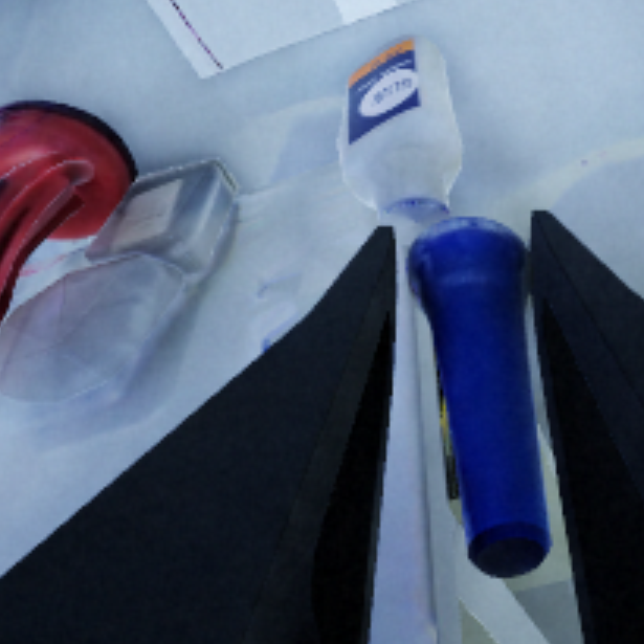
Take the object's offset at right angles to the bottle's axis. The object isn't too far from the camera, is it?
No, it isn't.
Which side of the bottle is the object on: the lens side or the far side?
the lens side
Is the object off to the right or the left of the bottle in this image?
The right
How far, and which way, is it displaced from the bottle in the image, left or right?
9.8 mm right
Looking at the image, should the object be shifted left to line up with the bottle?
Yes
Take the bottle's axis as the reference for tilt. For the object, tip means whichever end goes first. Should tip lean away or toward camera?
toward
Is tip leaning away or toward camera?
away
